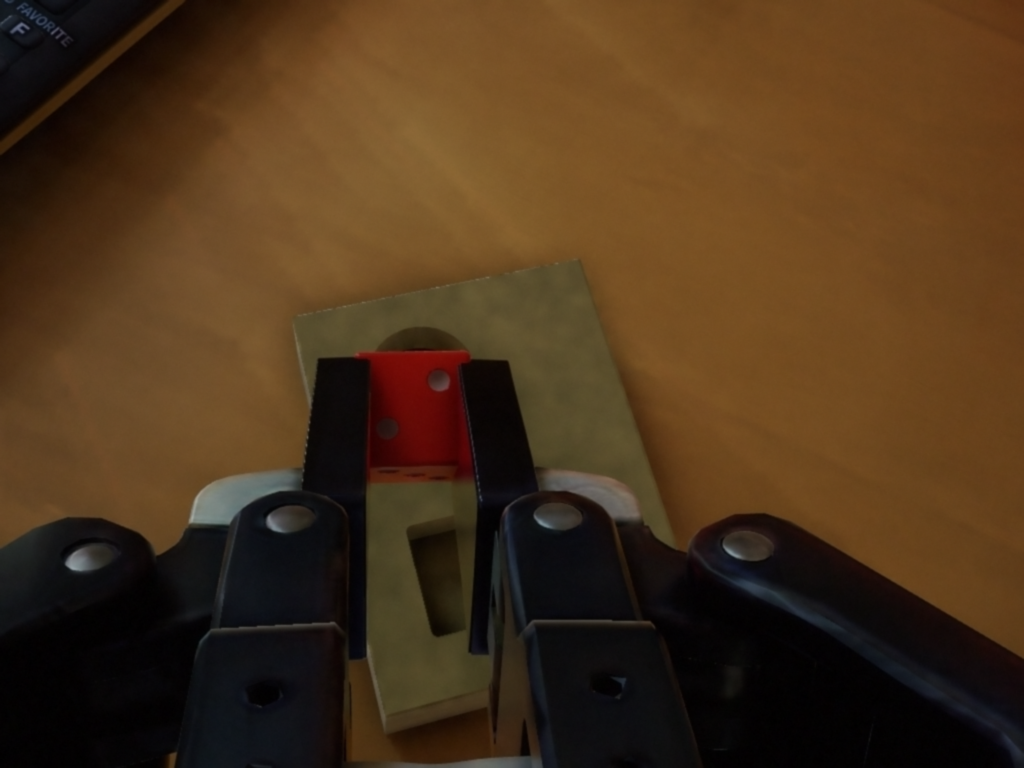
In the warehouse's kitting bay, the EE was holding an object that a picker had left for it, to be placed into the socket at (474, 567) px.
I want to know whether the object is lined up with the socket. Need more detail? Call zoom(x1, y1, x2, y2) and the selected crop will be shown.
zoom(120, 230, 580, 690)
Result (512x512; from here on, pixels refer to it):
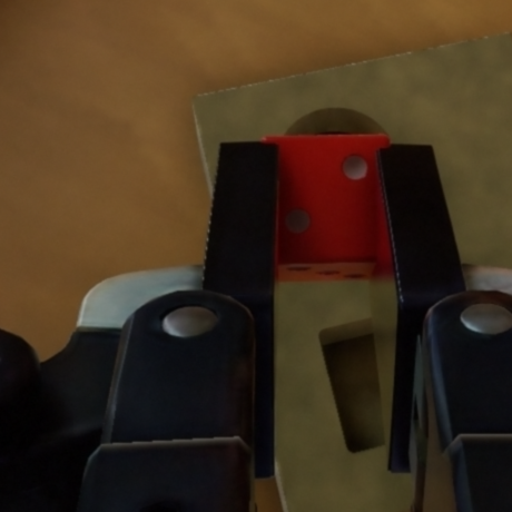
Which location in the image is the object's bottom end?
(325, 222)
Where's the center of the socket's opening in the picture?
(394, 375)
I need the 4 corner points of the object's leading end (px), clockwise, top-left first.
(264, 164), (383, 162), (387, 280), (265, 283)
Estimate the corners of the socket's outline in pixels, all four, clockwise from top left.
(316, 330), (439, 300), (474, 421), (348, 454)
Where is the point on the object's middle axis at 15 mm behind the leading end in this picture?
(326, 198)
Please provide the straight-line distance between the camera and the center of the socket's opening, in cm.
19.8 cm
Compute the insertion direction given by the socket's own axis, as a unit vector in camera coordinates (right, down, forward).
[-0.10, 0.39, 0.92]
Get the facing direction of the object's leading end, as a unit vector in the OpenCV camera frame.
[-0.09, 0.23, 0.97]
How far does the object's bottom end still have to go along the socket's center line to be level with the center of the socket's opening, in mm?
Can't tell exactly from nearly end-on: roughly 20 to 41 mm. A look from the side would help.
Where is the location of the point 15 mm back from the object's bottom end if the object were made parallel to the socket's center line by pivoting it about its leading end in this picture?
(328, 177)
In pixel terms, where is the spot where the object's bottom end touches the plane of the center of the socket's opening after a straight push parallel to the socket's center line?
(320, 296)
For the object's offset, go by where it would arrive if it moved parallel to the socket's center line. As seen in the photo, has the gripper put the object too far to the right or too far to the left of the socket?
It has put it too far to the left.
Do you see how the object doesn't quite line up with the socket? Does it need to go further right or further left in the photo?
It needs to go further right.
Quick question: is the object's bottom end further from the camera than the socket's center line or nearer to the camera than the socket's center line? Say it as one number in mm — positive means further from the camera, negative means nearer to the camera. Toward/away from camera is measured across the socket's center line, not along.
10.3
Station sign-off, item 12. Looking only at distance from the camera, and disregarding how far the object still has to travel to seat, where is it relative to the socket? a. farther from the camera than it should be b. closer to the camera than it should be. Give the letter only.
a
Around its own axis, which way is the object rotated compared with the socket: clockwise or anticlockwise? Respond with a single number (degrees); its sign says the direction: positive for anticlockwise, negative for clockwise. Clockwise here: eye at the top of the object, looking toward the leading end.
-12.6
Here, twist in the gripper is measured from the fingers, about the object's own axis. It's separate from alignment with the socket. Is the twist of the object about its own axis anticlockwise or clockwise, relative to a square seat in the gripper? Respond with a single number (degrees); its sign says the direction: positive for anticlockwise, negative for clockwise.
1.1
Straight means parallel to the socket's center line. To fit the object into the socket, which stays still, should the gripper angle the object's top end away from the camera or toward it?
Angle the top end 9.6 degrees away from the camera.
